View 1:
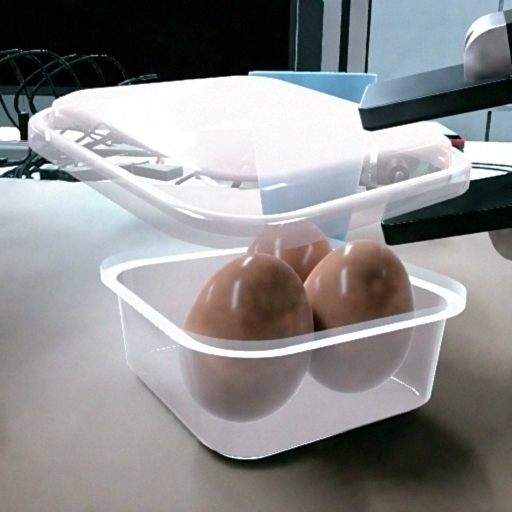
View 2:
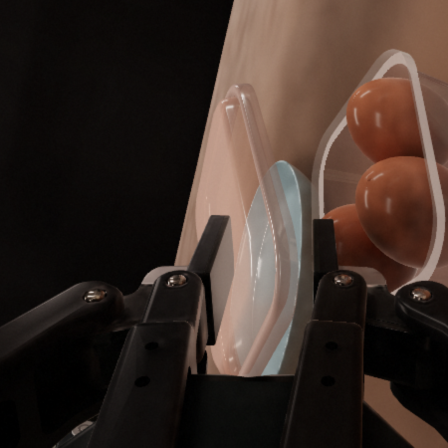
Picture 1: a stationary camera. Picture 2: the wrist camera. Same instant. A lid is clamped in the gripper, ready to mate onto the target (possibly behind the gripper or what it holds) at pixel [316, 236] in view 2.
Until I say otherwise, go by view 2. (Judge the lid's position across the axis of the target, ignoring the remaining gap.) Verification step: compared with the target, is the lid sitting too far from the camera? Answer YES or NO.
YES
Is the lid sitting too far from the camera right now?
Yes
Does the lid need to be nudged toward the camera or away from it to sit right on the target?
Toward it
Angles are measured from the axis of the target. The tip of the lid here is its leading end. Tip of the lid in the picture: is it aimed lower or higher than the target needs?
higher
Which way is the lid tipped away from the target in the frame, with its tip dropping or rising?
rising
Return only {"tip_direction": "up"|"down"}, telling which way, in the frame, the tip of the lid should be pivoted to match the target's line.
{"tip_direction": "down"}
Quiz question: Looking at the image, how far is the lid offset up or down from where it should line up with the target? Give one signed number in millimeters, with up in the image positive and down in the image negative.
-3 mm
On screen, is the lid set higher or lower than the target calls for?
lower
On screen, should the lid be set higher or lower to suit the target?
higher
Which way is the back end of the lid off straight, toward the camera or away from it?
Toward the camera, by 3°.
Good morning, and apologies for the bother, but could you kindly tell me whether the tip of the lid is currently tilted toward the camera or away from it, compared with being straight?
Away
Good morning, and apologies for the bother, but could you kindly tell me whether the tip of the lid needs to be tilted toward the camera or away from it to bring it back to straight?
Toward
